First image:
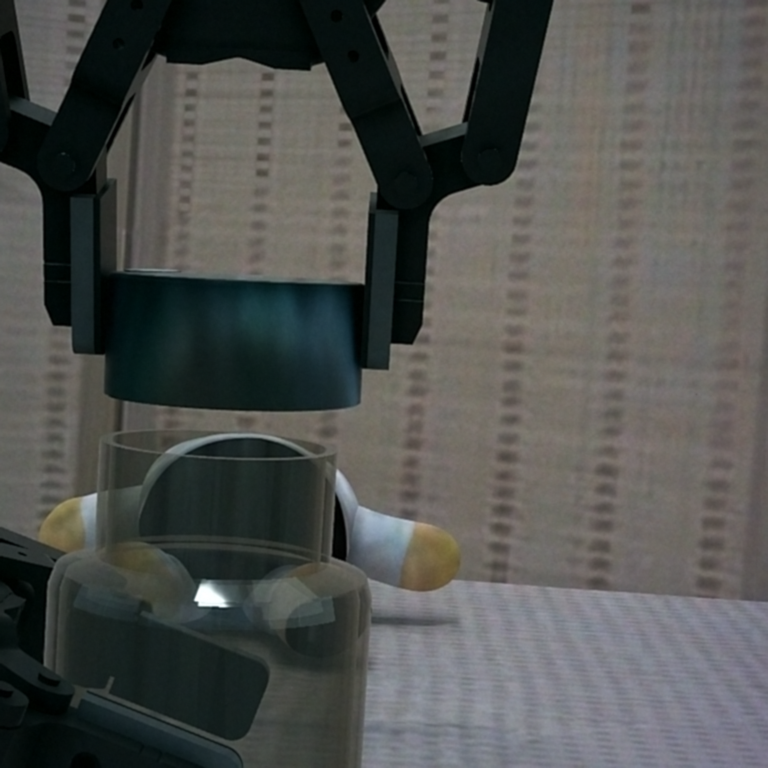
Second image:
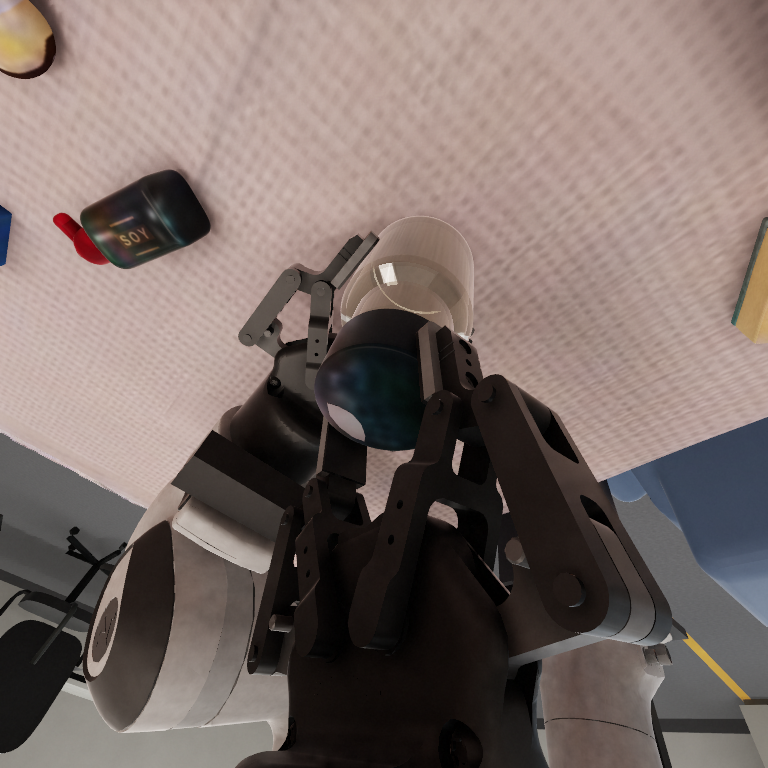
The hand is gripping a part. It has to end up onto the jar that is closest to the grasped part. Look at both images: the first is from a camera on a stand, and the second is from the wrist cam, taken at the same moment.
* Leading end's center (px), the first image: (233, 398)
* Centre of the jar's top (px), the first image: (219, 443)
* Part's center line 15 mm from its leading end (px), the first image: (235, 333)
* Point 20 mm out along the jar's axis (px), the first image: (224, 358)
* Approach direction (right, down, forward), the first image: [-0.06, 0.99, 0.08]
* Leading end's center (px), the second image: (393, 364)
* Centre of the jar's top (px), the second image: (395, 355)
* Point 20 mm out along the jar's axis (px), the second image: (388, 380)
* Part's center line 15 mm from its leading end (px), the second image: (387, 384)
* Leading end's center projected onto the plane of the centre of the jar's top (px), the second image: (397, 352)
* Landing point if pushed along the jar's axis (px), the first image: (230, 443)
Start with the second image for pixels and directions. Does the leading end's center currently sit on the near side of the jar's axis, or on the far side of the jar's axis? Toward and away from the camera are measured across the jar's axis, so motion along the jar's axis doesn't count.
Near side
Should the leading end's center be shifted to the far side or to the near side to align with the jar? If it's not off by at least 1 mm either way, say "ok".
Far side
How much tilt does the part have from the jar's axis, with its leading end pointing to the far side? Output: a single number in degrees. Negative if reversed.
-0.8
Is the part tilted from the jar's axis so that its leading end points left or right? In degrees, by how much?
0.4 deg right
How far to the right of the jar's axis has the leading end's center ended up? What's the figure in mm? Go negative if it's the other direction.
0.5
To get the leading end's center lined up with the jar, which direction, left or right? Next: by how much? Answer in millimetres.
0.5 mm left
